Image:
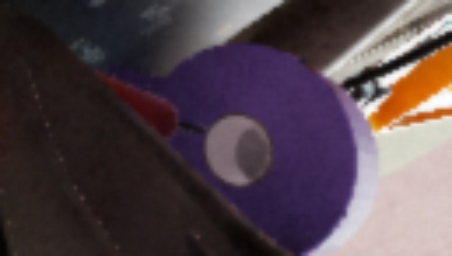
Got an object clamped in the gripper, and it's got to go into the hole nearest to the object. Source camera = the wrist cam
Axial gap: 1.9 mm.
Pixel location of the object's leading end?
[205, 130]

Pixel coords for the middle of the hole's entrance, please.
[237, 149]

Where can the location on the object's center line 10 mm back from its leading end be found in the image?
[173, 123]

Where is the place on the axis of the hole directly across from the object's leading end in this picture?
[233, 148]

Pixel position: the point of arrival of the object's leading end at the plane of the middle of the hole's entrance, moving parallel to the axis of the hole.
[209, 131]

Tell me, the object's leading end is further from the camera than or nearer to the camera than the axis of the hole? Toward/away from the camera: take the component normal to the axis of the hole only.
Further

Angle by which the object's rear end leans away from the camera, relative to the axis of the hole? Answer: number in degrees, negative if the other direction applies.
+9.1

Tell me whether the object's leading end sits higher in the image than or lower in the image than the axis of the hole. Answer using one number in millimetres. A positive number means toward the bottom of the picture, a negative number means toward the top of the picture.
-2.0
